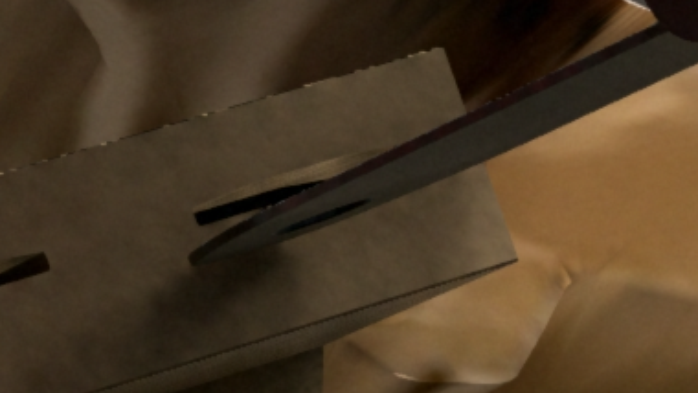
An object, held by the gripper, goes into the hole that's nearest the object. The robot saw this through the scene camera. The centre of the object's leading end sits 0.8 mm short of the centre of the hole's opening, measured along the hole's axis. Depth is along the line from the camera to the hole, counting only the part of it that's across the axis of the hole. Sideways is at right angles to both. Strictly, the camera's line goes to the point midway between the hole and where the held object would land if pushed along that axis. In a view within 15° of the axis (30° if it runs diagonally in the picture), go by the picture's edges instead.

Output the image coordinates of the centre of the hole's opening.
[305, 180]
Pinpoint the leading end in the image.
[241, 248]
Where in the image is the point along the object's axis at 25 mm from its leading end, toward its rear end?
[424, 163]
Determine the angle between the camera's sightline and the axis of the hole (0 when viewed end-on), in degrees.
36 deg
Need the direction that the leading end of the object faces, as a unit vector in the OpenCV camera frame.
[-0.53, 0.26, 0.81]
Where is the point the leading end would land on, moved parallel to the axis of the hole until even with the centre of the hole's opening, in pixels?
[236, 250]
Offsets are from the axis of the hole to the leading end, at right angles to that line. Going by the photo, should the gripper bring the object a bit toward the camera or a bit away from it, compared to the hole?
A bit away from the camera, 9.0 mm.
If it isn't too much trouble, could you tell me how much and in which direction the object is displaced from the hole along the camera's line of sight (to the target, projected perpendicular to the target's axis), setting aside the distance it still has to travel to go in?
9.0 mm toward the camera
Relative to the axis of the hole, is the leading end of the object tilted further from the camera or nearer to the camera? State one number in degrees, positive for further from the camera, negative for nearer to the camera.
-3
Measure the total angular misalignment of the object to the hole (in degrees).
3 deg
